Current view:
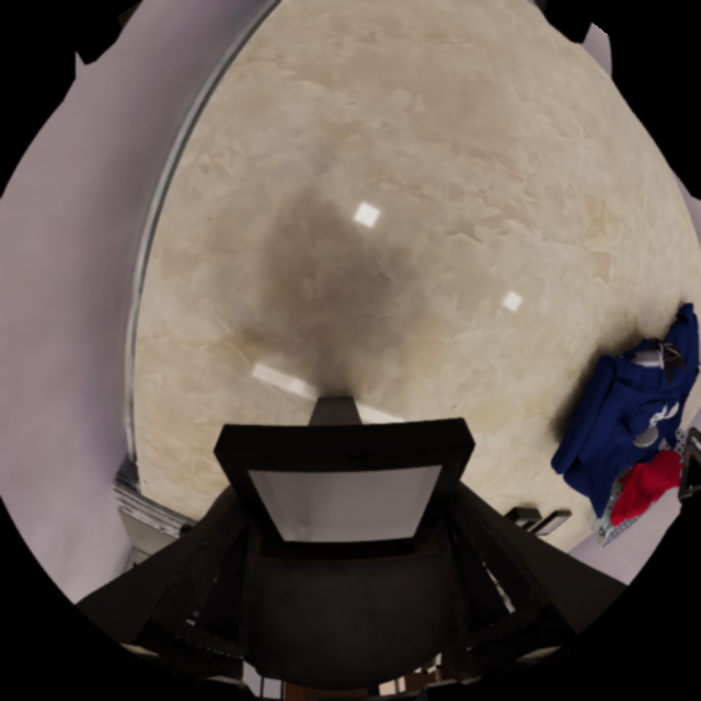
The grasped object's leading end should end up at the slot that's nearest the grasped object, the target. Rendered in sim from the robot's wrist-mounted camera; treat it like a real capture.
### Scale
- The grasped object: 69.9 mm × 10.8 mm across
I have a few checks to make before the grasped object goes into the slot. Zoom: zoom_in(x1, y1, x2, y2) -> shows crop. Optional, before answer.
zoom_in(160, 300, 530, 670)
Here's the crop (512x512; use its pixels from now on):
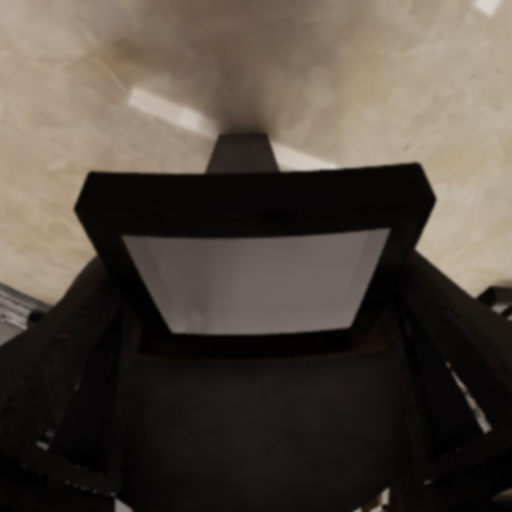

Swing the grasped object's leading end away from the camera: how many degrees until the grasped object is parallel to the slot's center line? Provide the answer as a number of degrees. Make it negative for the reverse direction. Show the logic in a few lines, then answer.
If it were straight, the grasped object would be seen about 26° from end-on
It's seen about 21° from end-on
Its rear end leans 26 - 21 = 5° closer to the camera, so its leading end points farther from the camera
=> -5

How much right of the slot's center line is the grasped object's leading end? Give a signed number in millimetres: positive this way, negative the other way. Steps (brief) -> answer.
Leading end at (260, 328), slot at (241, 337)
Gap along the axis ≈ 3.1 mm
Pushed straight in, it lands at (261, 332)
Its miss has a component of 20.4 px right
Scale that way ≈ 3.07 px/mm
Offset = 20.4 / 3.07 = 6.6 mm
=> 6.6

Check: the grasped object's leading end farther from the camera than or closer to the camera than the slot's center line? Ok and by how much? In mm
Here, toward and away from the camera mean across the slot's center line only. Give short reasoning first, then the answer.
Leading end at (260, 328), slot at (241, 337)
Gap along the axis ≈ 3.1 mm
Pushed straight in, it lands at (261, 332)
Its miss has a component of 3.6 px farther from the camera
Scale that way ≈ 2.58 px/mm
Offset = 3.6 / 2.58 = 1.4 mm
=> 1.4 mm farther

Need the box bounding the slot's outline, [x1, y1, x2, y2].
[125, 309, 360, 352]

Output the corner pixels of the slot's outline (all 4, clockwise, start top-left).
(133, 313), (351, 309), (360, 349), (125, 352)

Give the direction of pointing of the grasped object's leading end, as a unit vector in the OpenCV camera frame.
[0.01, 0.86, 0.51]

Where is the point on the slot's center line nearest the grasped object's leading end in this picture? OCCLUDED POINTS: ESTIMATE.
(240, 333)

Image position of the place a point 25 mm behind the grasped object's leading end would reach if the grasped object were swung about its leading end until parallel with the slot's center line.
(258, 290)
